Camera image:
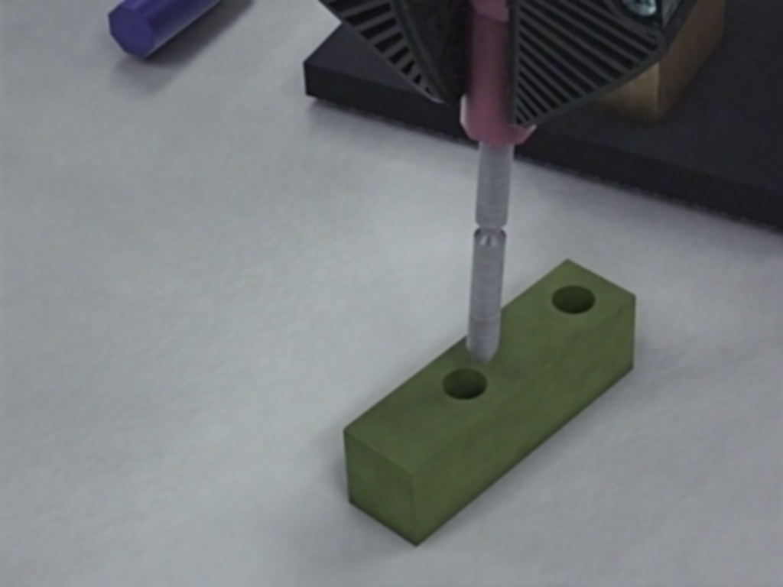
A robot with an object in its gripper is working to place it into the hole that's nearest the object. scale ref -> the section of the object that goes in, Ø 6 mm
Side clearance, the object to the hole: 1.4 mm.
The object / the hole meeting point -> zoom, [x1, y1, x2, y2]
[420, 280, 610, 470]
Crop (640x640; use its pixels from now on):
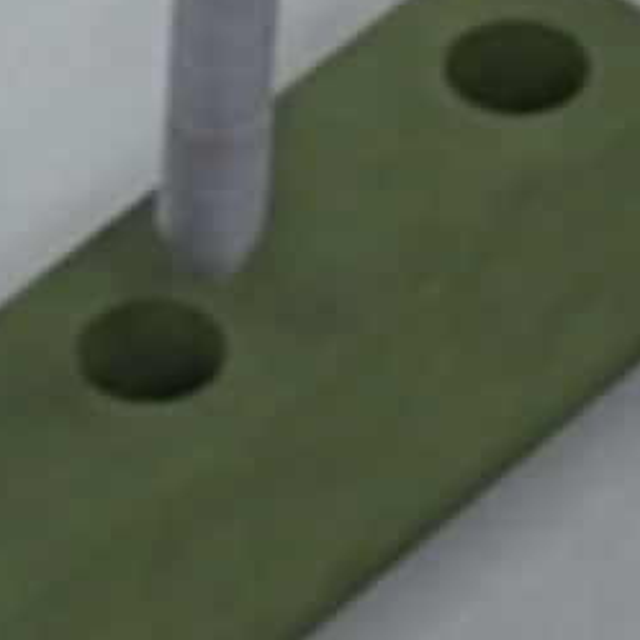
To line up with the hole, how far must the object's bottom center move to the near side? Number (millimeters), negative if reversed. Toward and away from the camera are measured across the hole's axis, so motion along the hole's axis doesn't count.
-0.2
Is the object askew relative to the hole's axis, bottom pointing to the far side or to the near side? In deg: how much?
1 deg to the far side
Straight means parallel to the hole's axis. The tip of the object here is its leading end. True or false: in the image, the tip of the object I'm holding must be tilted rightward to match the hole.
True
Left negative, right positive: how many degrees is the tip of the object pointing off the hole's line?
-4°
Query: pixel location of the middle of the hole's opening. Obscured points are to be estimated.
[150, 351]
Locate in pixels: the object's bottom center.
[206, 265]
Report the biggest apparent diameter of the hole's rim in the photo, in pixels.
155
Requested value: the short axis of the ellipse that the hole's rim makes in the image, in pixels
105
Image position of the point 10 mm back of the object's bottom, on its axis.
[216, 134]
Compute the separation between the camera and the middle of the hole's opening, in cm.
41.2 cm
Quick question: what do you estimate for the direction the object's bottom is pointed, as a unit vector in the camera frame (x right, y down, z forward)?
[-0.02, 0.75, 0.66]
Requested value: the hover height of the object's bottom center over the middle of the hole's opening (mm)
6.7
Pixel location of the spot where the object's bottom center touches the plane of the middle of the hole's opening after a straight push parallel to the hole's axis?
[208, 352]
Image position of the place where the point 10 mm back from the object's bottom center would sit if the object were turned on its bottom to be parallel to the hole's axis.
[203, 133]
